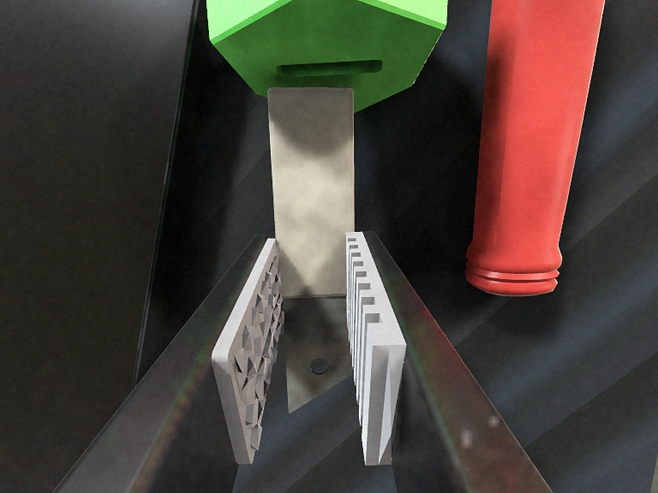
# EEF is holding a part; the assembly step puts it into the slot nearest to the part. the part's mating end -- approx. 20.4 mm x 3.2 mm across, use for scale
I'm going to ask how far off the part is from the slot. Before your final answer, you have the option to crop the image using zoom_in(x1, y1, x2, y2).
zoom_in(100, 20, 510, 430)
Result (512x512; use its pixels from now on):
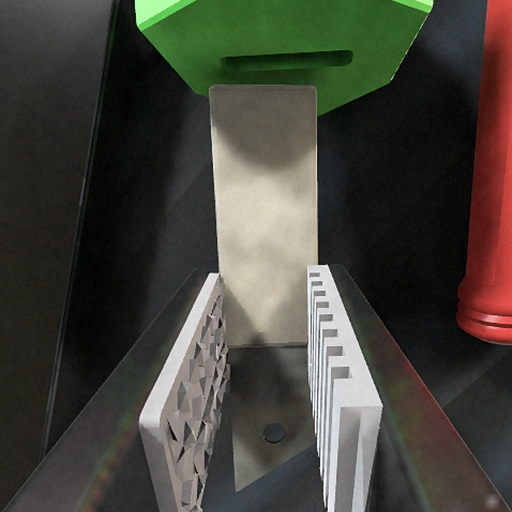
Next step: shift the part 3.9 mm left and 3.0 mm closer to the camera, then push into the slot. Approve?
No. That move goes the wrong way. Twist the part 8.1° counterclockwise, as seen from its rear end. Move the part 3.9 mm right and 3.0 mm closer to the camera. Then push it straight in.
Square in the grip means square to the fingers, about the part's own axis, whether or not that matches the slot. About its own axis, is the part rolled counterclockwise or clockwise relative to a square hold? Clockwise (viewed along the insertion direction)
clockwise
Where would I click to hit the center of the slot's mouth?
(286, 61)
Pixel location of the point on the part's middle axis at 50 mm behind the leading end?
(266, 339)
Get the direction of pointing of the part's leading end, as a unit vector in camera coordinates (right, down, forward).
[0.00, -0.99, -0.17]
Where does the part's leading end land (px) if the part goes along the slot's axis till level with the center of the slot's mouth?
(264, 69)
